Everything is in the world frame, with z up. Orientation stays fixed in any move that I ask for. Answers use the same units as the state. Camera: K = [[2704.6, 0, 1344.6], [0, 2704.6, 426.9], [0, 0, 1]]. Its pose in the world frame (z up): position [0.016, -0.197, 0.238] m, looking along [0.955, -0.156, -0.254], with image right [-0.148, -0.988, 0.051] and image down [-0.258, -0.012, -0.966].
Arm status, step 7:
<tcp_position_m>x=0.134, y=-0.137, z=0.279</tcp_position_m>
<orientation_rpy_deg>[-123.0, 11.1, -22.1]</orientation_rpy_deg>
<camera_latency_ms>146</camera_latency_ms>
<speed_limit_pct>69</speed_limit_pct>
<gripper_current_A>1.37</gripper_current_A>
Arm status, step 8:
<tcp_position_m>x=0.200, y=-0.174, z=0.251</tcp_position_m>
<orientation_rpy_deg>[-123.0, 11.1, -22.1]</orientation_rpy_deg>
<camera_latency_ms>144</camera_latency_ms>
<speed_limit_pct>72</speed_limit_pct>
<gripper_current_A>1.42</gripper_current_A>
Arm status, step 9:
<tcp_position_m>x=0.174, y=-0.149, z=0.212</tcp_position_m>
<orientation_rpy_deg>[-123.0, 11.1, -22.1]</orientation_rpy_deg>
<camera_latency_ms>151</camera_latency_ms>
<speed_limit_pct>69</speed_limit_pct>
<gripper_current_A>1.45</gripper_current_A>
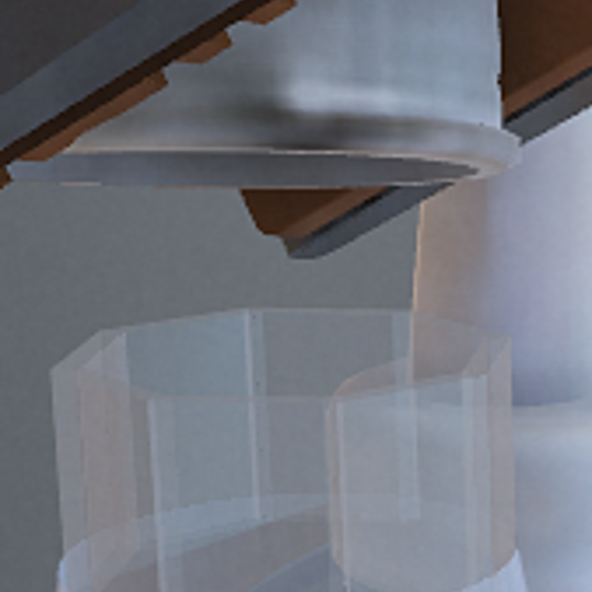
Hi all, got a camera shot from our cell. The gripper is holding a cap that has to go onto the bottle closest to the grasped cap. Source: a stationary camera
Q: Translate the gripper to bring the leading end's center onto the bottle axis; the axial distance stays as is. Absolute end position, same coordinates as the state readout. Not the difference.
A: x=0.178, y=-0.151, z=0.212
